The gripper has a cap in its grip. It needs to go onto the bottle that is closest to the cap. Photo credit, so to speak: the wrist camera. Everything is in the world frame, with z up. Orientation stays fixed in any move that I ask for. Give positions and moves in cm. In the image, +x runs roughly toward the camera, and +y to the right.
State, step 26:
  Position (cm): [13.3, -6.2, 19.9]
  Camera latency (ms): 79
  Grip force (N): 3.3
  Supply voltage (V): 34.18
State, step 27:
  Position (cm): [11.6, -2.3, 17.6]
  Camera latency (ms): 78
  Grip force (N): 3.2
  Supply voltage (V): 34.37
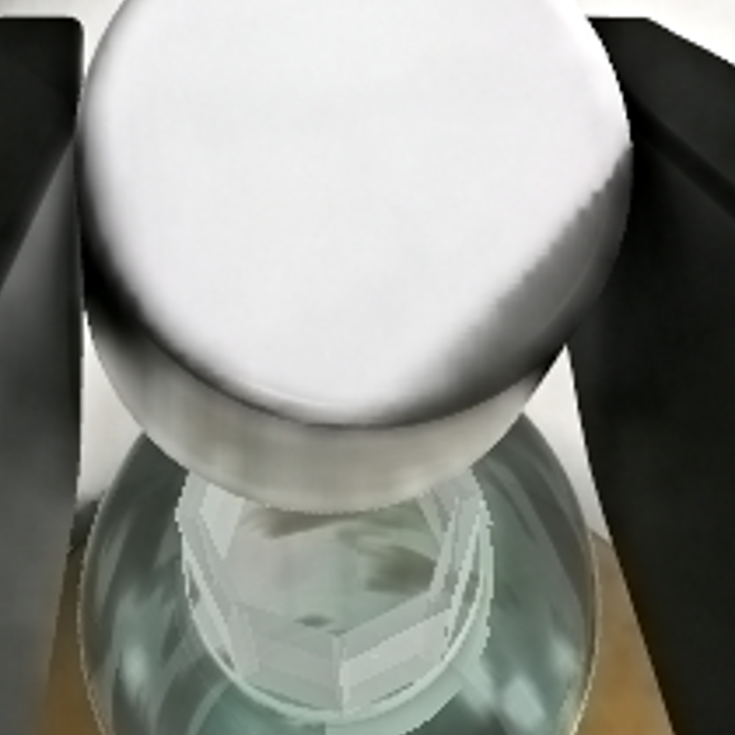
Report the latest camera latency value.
78 ms
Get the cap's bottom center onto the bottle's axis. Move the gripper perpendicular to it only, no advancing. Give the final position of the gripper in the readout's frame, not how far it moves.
[12.0, -2.3, 17.6]
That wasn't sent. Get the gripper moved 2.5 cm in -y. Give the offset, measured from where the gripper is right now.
[0.0, -2.5, 0.0]
